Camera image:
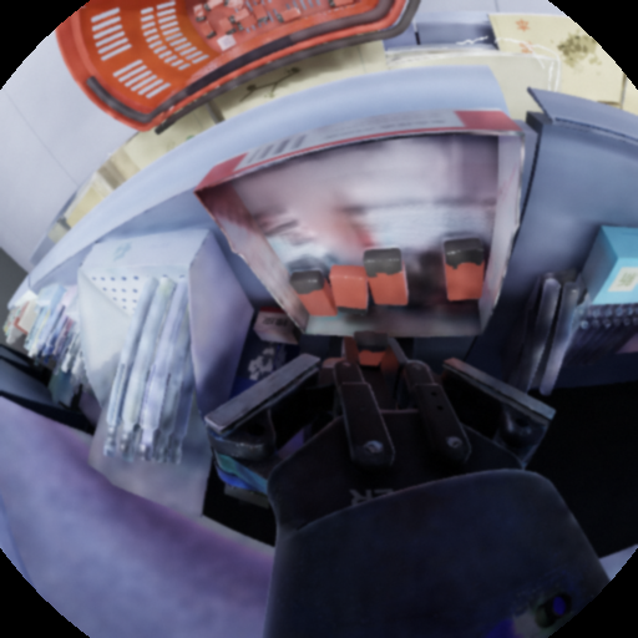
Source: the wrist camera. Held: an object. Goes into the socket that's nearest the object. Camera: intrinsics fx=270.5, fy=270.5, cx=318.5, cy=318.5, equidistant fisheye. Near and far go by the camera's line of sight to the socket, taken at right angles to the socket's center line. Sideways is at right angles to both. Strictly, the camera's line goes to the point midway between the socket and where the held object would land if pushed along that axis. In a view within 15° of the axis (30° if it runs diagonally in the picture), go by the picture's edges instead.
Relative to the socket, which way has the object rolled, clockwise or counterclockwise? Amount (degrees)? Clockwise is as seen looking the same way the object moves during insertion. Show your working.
Across its leading end, its midline runs from (348, 357) to (378, 358)
Matched to the socket, that would run from (348, 355) to (377, 360)
So it's rolled about 7° counterclockwise
So: counterclockwise, 7°
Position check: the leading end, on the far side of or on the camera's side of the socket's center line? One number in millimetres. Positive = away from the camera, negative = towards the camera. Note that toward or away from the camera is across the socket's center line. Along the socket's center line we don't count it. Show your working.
Leading end at (363, 358), socket at (365, 362)
Gap along the axis ≈ 6.5 mm
Pushed straight in, it lands at (365, 361)
Its miss has a component of 0.9 px away from the camera
Scale that way ≈ 1.19 px/mm
Offset = 0.9 / 1.19 = 0.8 mm
So: 0.8
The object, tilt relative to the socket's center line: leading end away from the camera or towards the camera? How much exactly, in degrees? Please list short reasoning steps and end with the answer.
Leading end at (363, 358)
30 mm back along its center line: (368, 345)
If it were straight, that would be at (352, 339)
The difference has a component of 11.0 px towards the camera
At about 1.36 px/mm, that's 11.0 / 1.36 = 8.1 mm
Its rear end leans asin(8.1 / 30) = 16° that way, so its leading end points away from the camera
So: away, 16°
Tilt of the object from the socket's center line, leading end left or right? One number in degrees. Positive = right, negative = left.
-13
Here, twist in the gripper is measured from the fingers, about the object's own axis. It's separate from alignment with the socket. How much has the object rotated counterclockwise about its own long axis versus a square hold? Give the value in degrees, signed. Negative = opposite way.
0
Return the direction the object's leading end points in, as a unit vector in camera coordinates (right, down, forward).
[0.04, 0.40, 0.91]
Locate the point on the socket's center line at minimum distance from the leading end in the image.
(363, 359)
